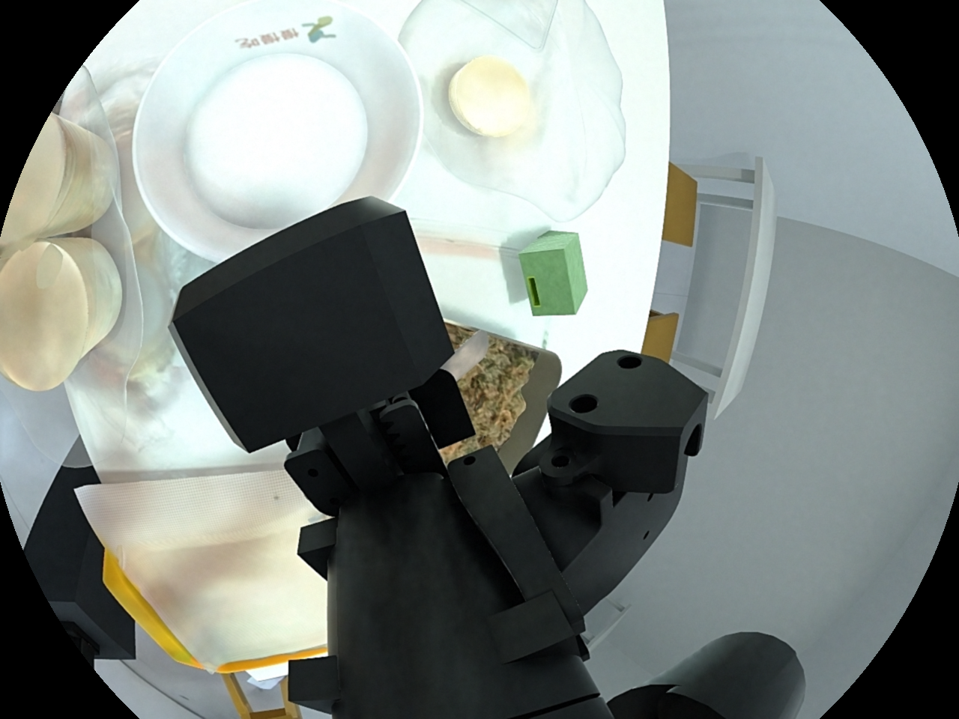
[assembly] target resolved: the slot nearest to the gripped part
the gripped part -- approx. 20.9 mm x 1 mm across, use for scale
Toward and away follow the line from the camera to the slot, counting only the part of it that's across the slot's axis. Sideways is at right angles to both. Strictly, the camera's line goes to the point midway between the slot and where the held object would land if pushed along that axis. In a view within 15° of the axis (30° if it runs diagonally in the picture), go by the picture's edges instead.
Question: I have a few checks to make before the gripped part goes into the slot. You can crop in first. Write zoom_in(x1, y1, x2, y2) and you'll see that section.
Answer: zoom_in(400, 210, 570, 380)
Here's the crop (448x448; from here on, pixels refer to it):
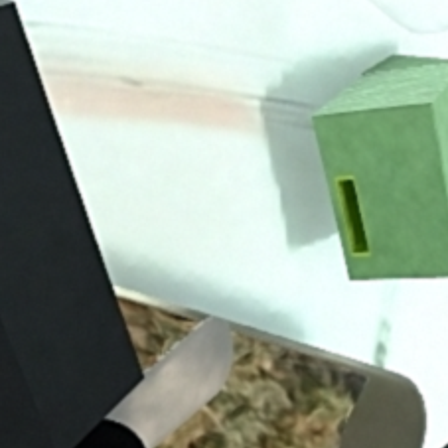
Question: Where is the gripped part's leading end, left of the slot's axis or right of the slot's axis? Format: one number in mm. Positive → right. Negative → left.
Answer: -3.8
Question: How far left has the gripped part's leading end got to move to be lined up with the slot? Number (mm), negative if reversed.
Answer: -3.8
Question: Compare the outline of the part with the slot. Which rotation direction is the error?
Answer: Clockwise
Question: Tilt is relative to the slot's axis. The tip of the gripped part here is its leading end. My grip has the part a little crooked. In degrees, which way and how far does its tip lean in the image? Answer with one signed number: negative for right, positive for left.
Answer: -6°
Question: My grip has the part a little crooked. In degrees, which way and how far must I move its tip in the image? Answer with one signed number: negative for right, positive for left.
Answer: 6°
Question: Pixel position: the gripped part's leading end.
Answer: (231, 339)
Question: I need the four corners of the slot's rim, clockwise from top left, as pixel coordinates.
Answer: (336, 180), (353, 179), (369, 252), (352, 252)
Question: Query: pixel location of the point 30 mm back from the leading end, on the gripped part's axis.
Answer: (162, 398)
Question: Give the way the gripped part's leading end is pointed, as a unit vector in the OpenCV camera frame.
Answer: [0.55, -0.50, 0.67]
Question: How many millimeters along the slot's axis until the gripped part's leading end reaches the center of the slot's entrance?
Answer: 85.1 mm
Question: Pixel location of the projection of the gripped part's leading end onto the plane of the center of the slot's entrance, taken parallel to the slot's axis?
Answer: (342, 211)
